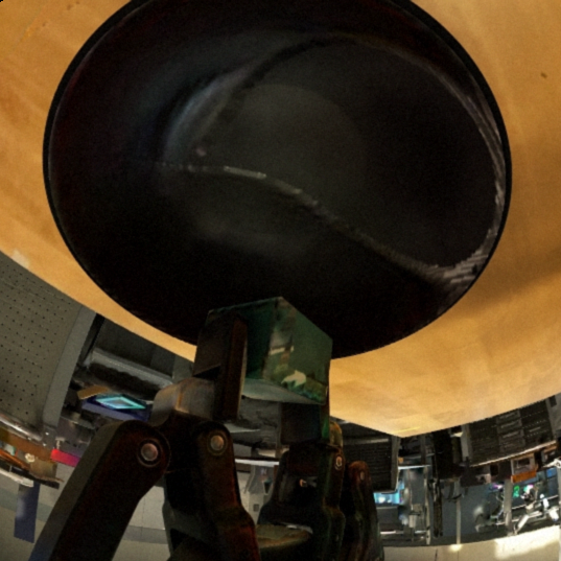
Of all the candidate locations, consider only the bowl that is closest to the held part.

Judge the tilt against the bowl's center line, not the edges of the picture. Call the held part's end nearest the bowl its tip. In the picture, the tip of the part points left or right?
right
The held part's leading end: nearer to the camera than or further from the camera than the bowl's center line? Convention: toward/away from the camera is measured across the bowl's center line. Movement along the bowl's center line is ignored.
further
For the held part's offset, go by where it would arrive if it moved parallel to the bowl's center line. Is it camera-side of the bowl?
No.
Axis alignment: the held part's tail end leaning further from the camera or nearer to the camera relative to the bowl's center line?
further
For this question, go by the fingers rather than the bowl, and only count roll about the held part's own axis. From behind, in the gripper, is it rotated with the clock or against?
with
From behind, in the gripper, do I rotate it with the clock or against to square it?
against
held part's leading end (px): (270, 324)
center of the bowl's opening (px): (260, 254)
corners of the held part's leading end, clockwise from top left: (207, 309), (281, 294), (334, 338), (263, 343)
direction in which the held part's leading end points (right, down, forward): [0.18, -0.87, 0.46]
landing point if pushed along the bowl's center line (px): (272, 311)
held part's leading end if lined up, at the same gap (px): (257, 267)
